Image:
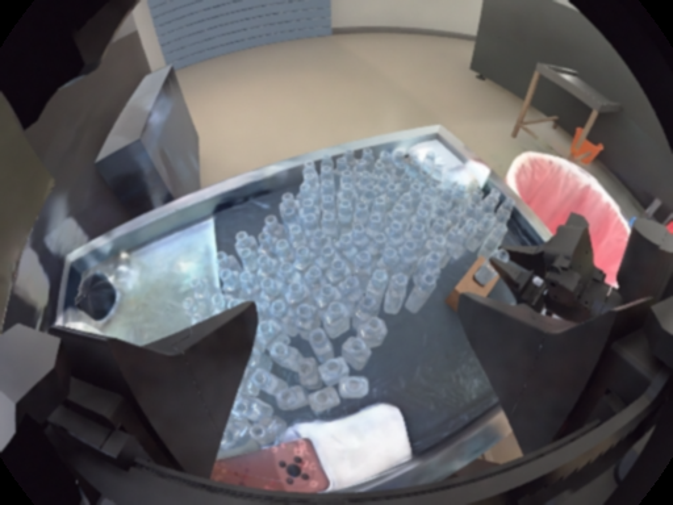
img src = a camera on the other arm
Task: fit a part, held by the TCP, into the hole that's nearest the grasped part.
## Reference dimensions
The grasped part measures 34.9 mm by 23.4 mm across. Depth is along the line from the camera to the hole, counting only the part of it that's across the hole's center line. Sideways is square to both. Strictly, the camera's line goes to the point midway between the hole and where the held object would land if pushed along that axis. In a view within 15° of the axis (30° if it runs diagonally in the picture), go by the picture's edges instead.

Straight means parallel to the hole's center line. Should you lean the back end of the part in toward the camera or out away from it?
away

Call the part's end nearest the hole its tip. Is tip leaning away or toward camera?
away

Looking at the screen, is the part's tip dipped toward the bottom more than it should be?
No

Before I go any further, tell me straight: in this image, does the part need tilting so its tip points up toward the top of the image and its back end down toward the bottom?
No

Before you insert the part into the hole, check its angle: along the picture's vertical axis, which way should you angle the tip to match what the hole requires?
Down
